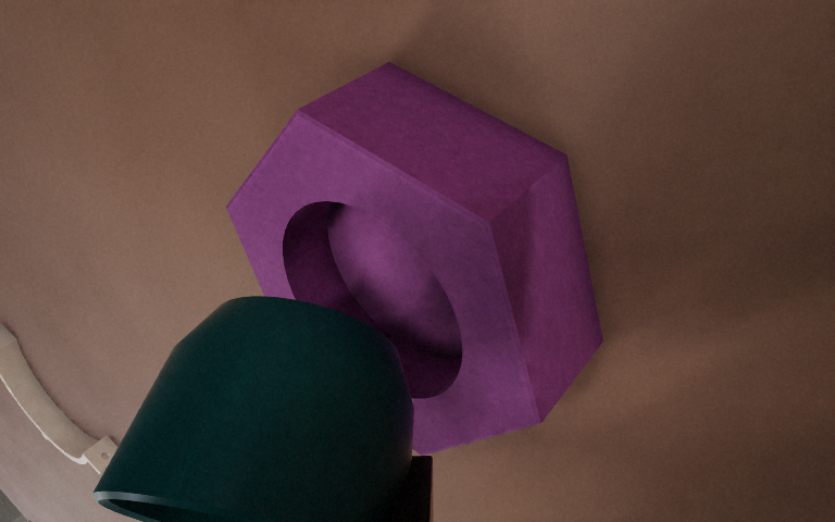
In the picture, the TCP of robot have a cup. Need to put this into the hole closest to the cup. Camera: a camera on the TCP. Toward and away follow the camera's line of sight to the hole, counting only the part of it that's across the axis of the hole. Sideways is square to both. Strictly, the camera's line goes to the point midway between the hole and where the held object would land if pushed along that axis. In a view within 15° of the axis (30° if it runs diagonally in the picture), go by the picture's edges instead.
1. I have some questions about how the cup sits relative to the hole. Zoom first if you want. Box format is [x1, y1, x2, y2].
[70, 32, 560, 522]
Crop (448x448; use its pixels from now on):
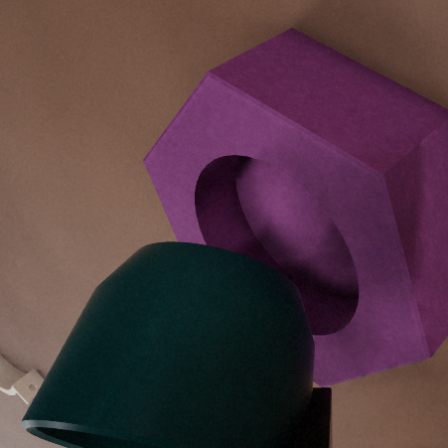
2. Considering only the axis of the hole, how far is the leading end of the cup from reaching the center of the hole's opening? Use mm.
18.2 mm
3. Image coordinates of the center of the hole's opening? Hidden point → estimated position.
(270, 250)
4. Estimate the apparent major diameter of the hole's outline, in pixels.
213 px
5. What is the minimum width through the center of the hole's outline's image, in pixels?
118 px
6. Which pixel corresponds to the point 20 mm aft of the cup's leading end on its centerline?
(196, 356)
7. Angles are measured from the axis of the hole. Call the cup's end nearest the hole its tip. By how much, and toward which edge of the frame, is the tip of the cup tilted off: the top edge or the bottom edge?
33° toward the top edge
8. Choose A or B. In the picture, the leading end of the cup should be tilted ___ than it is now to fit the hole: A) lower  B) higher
A
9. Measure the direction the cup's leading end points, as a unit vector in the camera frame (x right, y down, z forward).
[0.19, -0.86, 0.47]
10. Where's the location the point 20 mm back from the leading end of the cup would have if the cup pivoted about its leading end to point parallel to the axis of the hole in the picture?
(159, 328)
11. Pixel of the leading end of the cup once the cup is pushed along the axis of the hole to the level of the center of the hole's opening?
(263, 243)
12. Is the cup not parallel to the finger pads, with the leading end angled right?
Yes
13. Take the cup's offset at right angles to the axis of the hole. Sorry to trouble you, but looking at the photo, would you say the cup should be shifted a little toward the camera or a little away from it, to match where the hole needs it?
toward
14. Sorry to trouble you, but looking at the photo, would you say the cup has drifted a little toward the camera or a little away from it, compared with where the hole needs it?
away
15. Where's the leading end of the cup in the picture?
(217, 281)
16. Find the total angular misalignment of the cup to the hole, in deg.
33°
